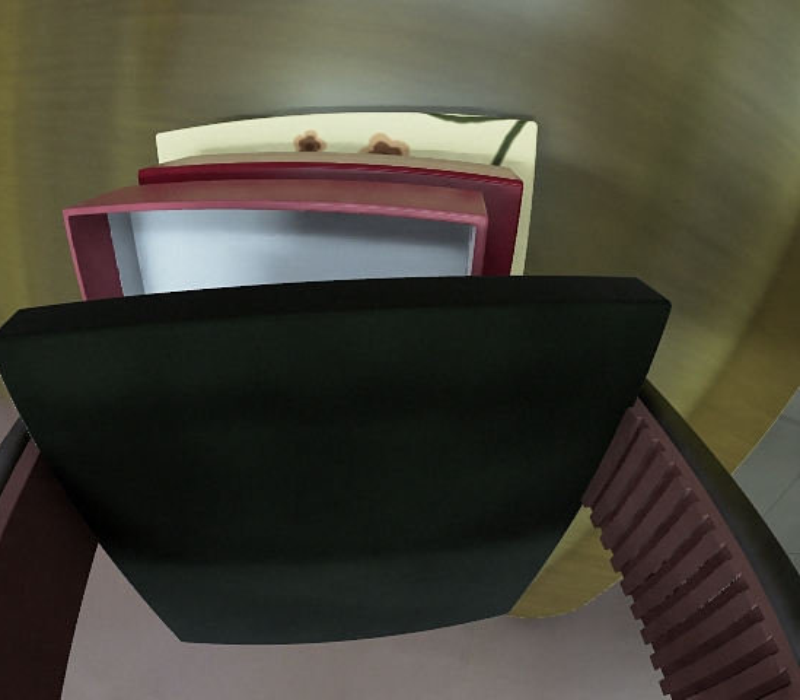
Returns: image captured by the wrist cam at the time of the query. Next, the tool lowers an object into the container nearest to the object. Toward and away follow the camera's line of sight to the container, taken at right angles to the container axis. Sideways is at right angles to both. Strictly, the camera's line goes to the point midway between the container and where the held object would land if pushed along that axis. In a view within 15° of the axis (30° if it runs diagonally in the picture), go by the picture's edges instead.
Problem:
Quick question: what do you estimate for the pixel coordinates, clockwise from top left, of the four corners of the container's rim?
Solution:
(66, 214), (479, 223), (416, 559), (152, 488)

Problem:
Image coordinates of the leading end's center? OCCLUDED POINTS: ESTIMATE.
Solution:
(344, 516)

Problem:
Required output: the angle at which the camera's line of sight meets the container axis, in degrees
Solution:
48 degrees

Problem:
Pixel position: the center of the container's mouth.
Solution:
(248, 410)

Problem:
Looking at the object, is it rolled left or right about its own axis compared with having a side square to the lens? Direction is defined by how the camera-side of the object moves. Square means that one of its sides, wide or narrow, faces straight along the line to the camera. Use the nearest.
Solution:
Right

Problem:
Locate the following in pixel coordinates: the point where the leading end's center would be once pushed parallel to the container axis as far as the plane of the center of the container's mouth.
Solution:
(371, 438)

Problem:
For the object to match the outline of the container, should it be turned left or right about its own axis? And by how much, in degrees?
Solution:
Right, 1 degree

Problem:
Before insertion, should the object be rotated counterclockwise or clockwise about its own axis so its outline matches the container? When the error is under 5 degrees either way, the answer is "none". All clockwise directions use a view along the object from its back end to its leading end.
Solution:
none

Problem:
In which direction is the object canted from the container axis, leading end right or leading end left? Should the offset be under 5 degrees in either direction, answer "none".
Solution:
Left

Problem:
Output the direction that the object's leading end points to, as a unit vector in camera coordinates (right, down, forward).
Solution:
[-0.08, -0.53, 0.84]

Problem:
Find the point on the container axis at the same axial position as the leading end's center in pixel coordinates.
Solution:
(203, 475)

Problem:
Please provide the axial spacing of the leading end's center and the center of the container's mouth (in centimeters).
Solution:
1.9 cm

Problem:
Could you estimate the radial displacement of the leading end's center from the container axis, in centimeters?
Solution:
2.6 cm
